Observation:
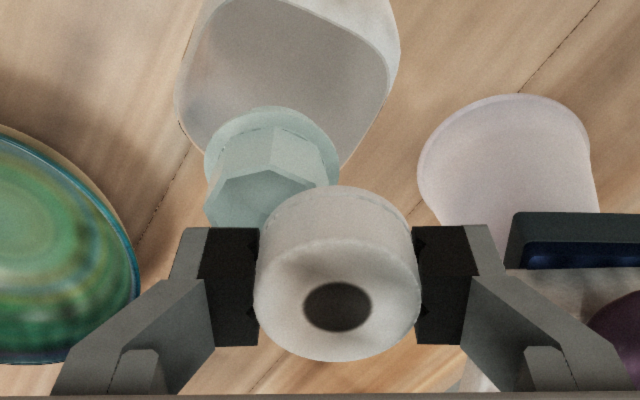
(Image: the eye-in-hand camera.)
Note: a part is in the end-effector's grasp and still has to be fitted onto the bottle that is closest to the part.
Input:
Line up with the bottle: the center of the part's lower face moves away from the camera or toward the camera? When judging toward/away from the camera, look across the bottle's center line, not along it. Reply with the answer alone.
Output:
Toward
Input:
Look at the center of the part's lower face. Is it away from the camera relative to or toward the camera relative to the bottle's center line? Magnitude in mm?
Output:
Away, 4 mm
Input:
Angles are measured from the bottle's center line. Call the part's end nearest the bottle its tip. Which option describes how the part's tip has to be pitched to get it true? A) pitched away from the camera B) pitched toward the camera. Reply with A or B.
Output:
B
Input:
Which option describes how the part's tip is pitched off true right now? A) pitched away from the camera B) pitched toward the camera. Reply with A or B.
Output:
A
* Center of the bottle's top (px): [266, 214]
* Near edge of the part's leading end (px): [342, 184]
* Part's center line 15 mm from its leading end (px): [337, 298]
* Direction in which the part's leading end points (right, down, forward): [0.00, -0.57, 0.82]
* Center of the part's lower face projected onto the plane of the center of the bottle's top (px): [335, 233]
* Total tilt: 4°
